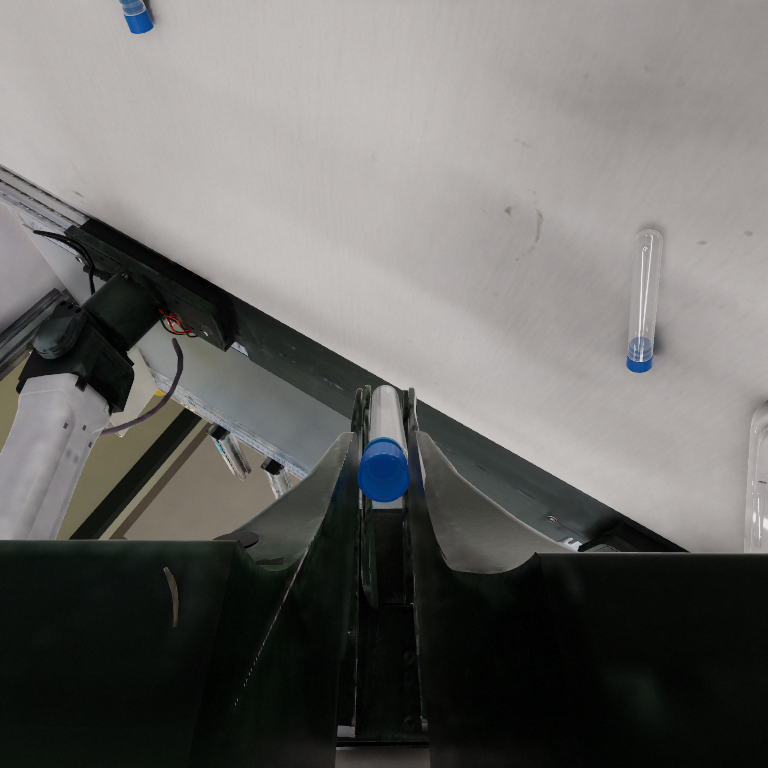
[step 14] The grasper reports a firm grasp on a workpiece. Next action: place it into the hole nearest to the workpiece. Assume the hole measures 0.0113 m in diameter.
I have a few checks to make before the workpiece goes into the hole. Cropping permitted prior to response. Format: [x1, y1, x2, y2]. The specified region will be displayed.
[330, 370, 450, 490]
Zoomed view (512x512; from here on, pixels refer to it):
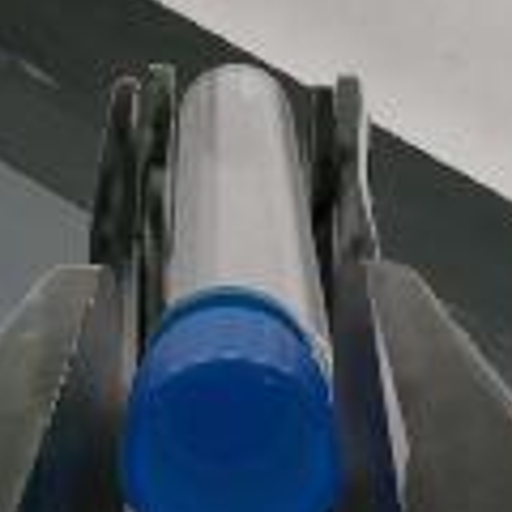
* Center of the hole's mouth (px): (251, 383)
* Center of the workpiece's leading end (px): (228, 358)
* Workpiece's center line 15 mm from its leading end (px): (229, 452)
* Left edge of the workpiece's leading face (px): (143, 361)
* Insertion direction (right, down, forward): [-0.01, -0.24, 0.97]
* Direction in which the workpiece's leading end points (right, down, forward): [-0.01, -0.24, 0.97]
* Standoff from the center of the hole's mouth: 11.5 mm
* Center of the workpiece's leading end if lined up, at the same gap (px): (255, 449)
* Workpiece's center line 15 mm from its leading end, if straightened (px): (231, 452)
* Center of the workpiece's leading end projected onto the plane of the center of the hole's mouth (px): (226, 297)
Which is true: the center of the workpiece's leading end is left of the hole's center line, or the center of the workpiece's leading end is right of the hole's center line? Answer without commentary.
Left
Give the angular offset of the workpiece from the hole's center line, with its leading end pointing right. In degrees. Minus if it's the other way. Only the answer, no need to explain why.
0
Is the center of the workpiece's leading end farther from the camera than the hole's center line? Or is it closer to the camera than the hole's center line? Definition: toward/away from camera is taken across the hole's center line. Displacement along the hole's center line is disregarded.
Closer
